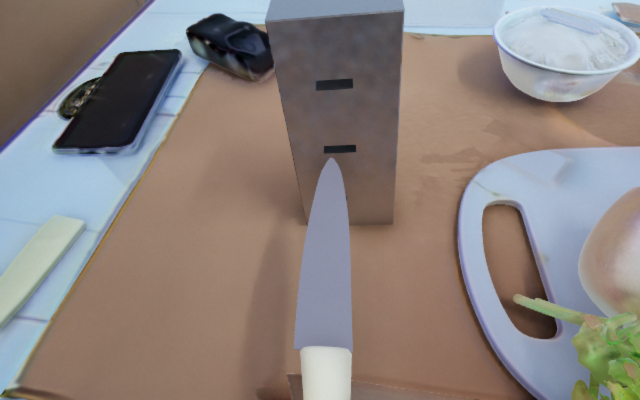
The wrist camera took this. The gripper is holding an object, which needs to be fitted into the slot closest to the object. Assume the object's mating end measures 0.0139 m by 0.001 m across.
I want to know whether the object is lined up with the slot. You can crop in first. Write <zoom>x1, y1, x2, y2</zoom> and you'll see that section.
<zoom>280, 110, 400, 230</zoom>
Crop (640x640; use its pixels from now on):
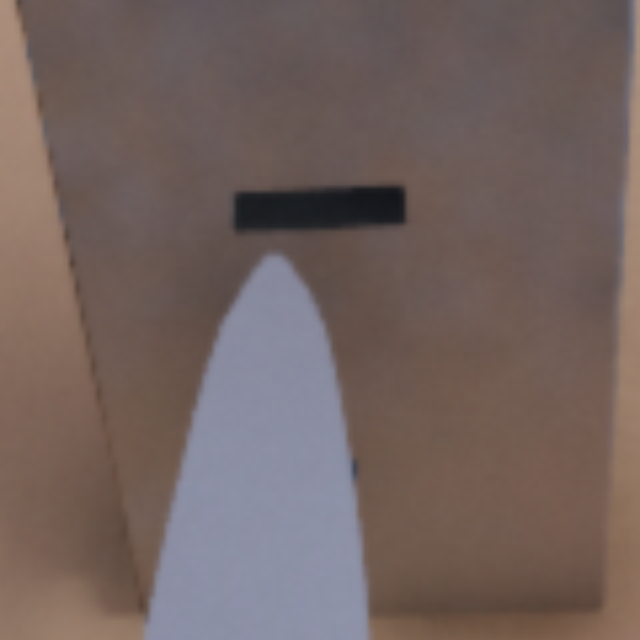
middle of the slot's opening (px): [317, 209]
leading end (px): [275, 256]
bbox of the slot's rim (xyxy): [227, 184, 406, 233]
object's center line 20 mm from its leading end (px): [269, 409]
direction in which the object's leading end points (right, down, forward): [0.05, -0.79, 0.62]
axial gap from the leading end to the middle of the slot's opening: 13.6 mm
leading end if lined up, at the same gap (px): [315, 298]
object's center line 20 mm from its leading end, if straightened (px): [269, 400]
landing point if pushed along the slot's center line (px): [278, 167]

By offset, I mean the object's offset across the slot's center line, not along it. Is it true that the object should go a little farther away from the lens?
Yes

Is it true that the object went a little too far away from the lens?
No

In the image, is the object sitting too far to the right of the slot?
No

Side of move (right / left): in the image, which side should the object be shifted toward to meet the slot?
Right

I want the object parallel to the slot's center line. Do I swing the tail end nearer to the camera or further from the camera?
nearer

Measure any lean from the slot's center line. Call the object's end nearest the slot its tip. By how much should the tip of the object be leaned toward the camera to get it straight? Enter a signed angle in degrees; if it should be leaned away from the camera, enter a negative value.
-3.4°

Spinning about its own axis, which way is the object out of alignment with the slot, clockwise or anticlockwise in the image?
It's out clockwise.

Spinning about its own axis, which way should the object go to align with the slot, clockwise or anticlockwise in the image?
It should go anticlockwise.
